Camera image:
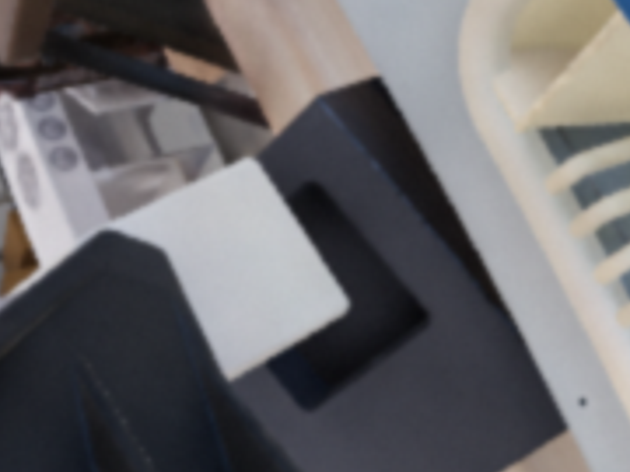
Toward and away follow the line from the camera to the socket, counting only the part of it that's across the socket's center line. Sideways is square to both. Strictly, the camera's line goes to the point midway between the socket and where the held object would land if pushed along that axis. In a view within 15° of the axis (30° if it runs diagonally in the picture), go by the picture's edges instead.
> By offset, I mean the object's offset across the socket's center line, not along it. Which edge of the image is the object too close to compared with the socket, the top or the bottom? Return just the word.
top
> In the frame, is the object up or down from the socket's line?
It's up from the line in the frame.
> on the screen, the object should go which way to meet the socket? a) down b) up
a
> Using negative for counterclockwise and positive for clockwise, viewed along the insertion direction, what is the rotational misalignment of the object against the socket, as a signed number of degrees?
+7°
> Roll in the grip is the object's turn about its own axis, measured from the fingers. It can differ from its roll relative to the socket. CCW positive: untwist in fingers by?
+7°
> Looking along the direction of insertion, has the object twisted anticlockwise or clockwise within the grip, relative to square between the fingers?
clockwise
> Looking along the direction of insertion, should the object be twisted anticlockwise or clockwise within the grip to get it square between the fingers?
anticlockwise
